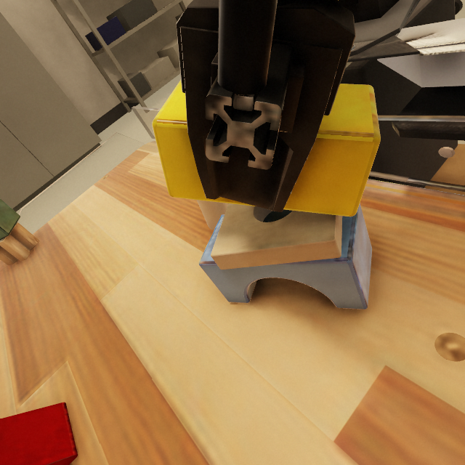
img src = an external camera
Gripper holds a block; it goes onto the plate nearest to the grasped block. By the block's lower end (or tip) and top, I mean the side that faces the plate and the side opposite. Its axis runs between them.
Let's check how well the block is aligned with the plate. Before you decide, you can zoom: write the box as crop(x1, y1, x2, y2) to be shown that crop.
crop(150, 70, 400, 320)
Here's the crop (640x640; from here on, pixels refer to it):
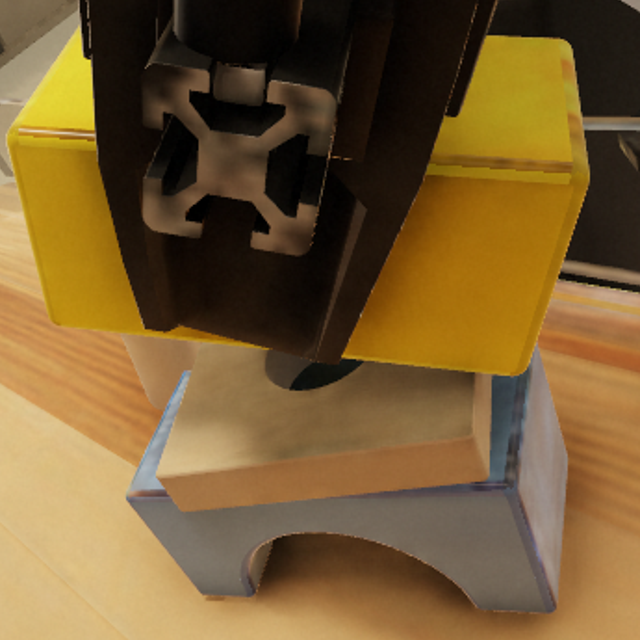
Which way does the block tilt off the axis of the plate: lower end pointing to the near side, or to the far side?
Far side
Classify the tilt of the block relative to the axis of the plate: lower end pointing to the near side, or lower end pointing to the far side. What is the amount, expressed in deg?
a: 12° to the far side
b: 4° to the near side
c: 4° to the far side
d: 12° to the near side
a
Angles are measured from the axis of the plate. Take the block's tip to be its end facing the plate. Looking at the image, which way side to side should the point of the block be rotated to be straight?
Right
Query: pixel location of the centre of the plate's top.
[321, 346]
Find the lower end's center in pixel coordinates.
[291, 282]
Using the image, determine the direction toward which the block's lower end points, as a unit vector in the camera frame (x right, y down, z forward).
[0.05, 0.65, 0.76]
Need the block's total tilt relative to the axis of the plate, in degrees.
24°
